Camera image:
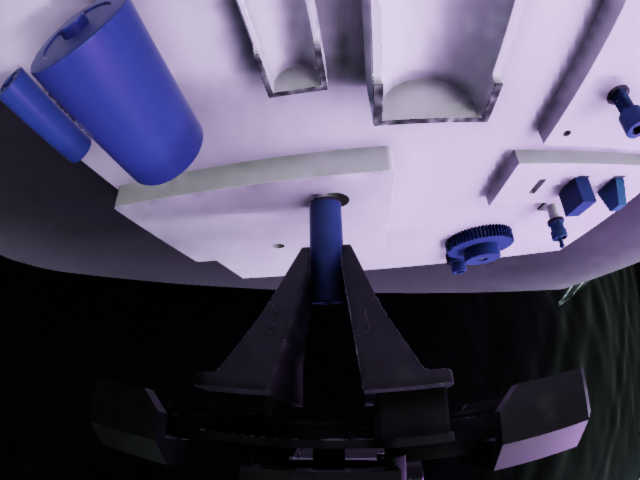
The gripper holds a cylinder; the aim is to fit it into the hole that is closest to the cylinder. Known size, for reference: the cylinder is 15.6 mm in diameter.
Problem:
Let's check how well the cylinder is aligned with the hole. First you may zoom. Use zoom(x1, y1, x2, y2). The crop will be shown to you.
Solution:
zoom(250, 160, 400, 310)
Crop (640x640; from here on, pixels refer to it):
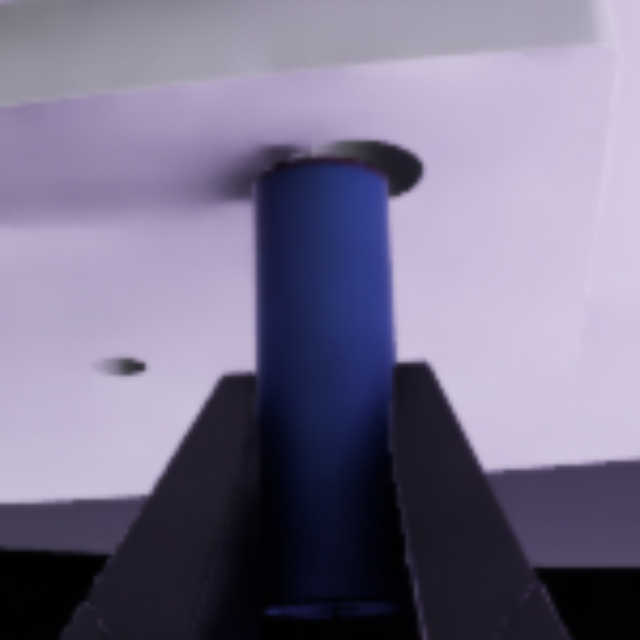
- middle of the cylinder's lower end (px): (320, 181)
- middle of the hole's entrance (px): (351, 175)
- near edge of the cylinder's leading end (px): (317, 153)
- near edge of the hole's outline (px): (350, 140)
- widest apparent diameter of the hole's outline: 142 px
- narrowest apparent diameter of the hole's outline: 65 px
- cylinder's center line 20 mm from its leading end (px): (326, 347)
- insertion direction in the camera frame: [-0.04, -0.94, 0.35]
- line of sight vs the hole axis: 62.6°
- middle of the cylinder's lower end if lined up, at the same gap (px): (352, 190)
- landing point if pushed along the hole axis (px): (319, 166)
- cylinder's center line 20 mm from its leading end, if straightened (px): (327, 343)

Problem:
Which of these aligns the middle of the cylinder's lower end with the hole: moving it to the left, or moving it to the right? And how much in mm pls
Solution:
right, 4 mm

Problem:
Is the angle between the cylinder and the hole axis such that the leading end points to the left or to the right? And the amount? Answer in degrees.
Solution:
right, 0.7°

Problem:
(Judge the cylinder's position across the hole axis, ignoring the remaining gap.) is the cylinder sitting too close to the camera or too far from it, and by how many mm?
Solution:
too close to the camera, 3 mm

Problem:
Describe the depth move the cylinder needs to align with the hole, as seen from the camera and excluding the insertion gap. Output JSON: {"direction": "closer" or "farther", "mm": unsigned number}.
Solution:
{"direction": "farther", "mm": 3}

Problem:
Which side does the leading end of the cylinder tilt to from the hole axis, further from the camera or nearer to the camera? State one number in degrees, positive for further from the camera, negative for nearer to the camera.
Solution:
-3.7
